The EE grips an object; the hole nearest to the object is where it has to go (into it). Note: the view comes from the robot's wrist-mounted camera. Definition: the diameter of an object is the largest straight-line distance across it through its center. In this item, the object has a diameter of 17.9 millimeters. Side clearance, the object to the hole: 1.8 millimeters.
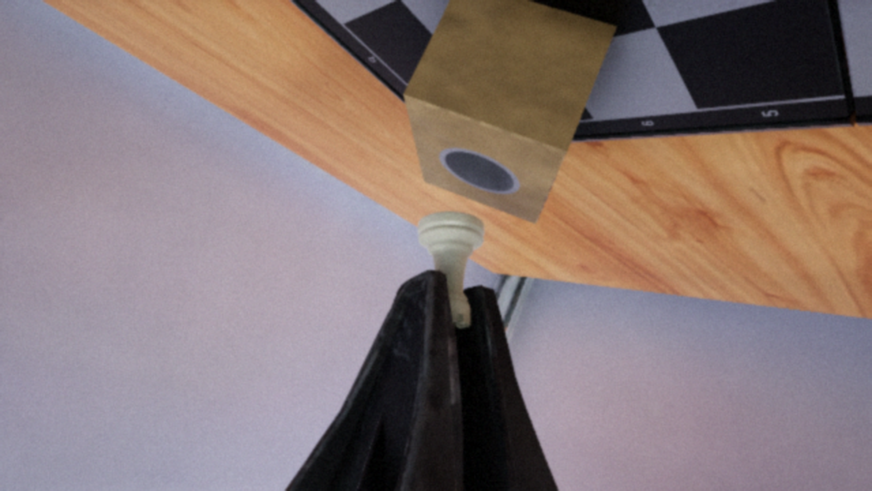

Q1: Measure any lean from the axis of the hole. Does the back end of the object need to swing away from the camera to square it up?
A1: Yes
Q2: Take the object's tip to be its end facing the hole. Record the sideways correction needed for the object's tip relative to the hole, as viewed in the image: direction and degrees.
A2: Right, 20°
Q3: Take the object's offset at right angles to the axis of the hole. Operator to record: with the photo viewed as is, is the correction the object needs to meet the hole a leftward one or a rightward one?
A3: Rightward
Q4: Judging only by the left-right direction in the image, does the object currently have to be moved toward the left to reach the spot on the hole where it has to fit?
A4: No
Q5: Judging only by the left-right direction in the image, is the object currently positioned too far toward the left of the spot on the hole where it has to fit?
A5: Yes
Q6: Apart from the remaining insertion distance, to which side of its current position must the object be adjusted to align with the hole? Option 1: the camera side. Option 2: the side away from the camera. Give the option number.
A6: 2
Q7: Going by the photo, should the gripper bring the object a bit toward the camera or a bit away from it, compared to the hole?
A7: A bit away from the camera, 5.6 mm.
